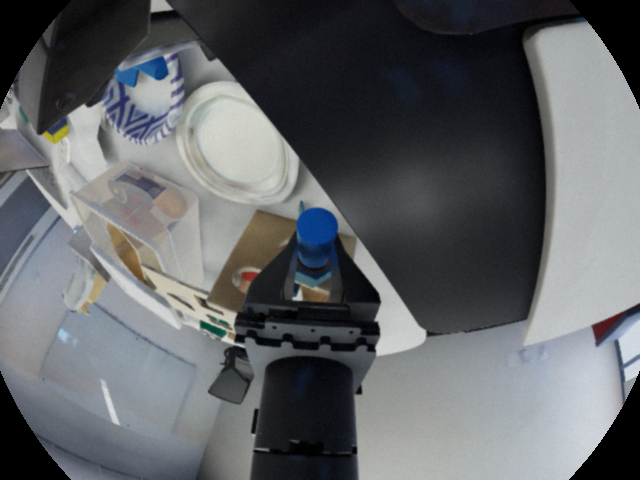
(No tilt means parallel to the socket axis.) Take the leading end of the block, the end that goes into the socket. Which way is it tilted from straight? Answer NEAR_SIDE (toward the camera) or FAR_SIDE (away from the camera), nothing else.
FAR_SIDE
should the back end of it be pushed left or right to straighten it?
right
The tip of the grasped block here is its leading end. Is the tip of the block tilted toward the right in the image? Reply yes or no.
yes
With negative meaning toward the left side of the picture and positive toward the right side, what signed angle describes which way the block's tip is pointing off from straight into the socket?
+5°
